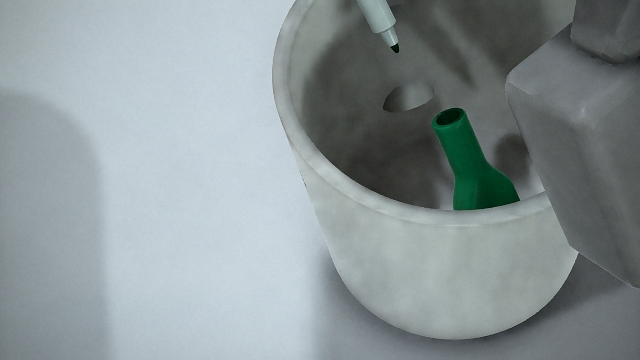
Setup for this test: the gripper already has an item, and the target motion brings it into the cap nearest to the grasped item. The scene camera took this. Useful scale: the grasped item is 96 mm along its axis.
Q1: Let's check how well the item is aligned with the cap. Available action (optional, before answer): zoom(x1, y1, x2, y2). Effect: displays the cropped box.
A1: zoom(290, 0, 520, 230)
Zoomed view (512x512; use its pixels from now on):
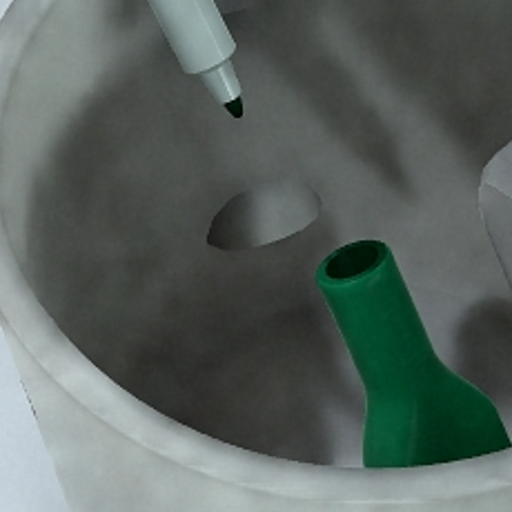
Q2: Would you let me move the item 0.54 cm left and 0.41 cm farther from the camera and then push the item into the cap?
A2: No. That move goes the wrong way. Tilt the item's rear end 3° right and 8° closer to the camera, pivoting on its leading end. Shift the item 0.54 cm right and 0.41 cm farther from the camera. Then guide it straight in.
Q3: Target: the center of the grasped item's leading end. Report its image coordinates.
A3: (240, 117)
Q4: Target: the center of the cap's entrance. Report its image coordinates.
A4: (352, 262)
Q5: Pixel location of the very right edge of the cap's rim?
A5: (378, 250)
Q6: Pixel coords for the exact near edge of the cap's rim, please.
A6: (357, 274)
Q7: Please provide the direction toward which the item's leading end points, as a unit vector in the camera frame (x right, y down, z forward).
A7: [0.45, 0.82, 0.36]
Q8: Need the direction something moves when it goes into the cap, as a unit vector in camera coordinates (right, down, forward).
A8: [0.39, 0.78, 0.49]
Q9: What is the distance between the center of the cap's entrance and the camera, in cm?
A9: 45.8 cm
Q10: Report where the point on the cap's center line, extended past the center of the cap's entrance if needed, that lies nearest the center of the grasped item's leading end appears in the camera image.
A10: (274, 86)
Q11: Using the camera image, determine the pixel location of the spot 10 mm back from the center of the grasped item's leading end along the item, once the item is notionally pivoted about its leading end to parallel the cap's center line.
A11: (209, 49)
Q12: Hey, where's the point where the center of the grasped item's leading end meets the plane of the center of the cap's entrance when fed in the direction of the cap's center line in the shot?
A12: (319, 293)
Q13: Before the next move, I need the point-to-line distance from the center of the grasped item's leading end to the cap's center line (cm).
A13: 0.68
